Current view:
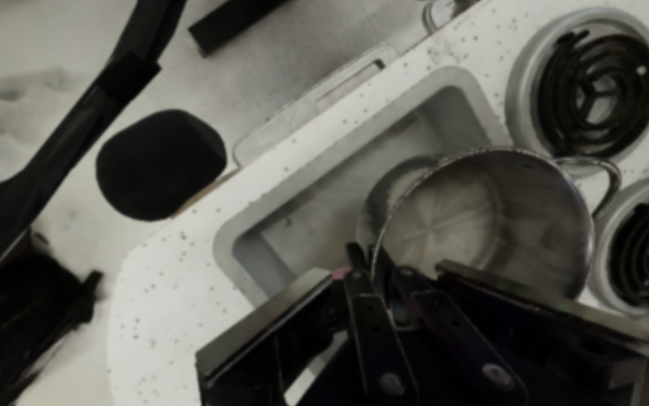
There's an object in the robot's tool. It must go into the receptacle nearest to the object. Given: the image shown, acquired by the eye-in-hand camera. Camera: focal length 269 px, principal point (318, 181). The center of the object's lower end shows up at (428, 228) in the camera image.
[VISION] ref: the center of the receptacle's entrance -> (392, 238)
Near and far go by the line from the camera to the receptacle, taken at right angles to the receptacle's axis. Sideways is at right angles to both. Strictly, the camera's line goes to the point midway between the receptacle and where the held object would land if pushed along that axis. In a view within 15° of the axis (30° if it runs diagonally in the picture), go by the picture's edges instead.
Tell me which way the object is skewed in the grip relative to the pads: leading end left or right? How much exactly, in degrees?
5 degrees left
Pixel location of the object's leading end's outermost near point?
(377, 187)
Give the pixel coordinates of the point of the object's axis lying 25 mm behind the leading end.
(447, 241)
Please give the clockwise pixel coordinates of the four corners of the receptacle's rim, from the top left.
(223, 247), (455, 78), (540, 231), (337, 379)
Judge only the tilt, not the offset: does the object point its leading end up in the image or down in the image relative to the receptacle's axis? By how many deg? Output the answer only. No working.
0 degrees
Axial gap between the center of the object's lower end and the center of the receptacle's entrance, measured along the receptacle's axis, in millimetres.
22.5 mm
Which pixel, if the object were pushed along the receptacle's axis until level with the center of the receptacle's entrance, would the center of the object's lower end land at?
(414, 219)
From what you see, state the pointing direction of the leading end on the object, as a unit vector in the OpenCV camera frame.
[-0.11, -0.17, 0.98]
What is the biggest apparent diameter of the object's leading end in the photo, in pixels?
138
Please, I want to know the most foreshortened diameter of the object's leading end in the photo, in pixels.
122
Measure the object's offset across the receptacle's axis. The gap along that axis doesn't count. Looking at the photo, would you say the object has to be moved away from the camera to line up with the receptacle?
No
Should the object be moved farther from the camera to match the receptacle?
No
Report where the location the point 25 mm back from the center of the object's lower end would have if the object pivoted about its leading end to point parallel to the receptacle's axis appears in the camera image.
(447, 241)
